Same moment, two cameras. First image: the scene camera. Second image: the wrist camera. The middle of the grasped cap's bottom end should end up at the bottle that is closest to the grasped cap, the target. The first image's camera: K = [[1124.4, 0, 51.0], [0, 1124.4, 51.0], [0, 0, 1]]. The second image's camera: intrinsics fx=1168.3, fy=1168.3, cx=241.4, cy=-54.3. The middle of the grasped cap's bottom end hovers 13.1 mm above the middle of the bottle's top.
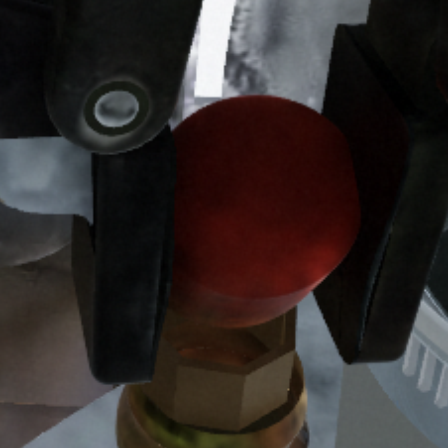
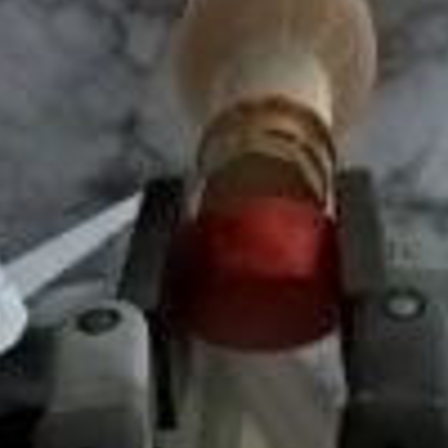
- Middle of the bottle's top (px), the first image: x=217, y=313
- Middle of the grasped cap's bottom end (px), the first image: x=230, y=228
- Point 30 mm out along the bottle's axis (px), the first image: x=240, y=120
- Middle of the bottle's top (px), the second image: x=258, y=209
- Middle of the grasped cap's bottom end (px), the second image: x=259, y=241
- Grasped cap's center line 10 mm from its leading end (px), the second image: x=258, y=299
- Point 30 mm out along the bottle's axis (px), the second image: x=251, y=302
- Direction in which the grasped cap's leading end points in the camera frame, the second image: [0.03, -0.69, 0.72]
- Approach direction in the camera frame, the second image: [0.05, -0.22, 0.97]
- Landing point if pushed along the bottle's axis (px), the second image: x=262, y=204
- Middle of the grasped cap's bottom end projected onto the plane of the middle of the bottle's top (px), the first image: x=220, y=307

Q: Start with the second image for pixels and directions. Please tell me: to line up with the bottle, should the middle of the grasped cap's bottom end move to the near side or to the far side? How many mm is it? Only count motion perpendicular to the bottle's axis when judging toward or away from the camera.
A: Far side, 1.1 mm

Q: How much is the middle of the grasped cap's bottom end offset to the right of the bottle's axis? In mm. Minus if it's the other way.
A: 0.6

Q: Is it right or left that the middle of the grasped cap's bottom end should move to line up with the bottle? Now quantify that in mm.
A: Left, 0.6 mm

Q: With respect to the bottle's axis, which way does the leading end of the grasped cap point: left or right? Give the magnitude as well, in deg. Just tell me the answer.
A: Left, 2°

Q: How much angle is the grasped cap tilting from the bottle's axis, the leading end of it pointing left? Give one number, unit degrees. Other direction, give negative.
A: 2

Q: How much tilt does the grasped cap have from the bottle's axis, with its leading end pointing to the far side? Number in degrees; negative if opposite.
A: -31

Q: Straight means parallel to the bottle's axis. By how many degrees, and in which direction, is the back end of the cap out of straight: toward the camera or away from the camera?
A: 31°, away from the camera
